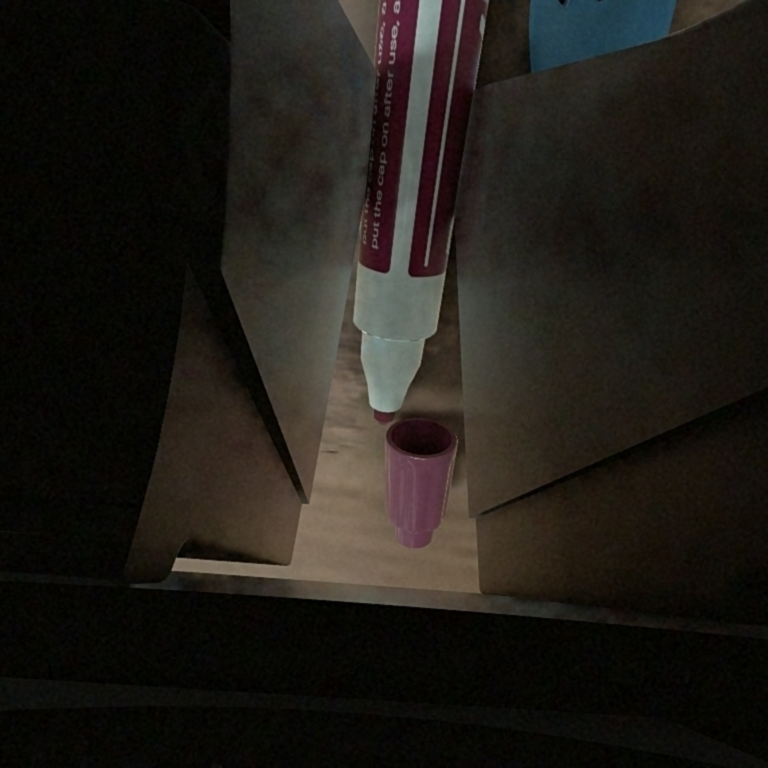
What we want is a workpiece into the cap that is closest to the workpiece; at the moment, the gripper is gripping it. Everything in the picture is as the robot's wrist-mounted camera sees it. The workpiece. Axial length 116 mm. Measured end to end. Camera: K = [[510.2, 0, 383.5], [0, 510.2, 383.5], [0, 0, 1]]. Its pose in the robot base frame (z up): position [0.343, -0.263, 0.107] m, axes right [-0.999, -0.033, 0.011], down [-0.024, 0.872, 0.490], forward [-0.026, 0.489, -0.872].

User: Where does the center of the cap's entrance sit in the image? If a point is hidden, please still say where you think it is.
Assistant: (421, 436)
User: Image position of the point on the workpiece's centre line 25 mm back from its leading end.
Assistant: (395, 320)
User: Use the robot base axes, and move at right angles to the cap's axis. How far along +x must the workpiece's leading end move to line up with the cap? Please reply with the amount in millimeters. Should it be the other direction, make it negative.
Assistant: -9
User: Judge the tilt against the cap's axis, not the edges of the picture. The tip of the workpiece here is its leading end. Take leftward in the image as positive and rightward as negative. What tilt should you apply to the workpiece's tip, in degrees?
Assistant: -4°
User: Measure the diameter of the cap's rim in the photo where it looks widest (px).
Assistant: 62
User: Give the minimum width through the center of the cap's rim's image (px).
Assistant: 35
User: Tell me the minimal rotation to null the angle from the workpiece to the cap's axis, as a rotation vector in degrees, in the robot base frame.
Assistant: [0, 0, 4]
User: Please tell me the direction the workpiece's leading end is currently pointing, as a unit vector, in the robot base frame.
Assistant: [0.07, 1.00, 0.01]
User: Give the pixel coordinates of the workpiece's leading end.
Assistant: (383, 422)
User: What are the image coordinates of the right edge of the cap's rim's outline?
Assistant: (452, 438)
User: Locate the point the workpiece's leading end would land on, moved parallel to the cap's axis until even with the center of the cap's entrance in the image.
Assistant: (382, 434)
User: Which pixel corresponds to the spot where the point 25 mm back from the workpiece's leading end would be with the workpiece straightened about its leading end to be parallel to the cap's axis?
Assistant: (387, 320)
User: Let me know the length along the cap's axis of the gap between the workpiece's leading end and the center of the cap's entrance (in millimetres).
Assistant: 3
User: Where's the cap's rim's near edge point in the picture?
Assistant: (421, 455)
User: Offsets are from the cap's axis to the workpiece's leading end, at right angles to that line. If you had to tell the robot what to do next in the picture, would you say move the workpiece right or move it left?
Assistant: I'd say move it right.
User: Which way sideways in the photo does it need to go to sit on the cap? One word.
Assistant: right
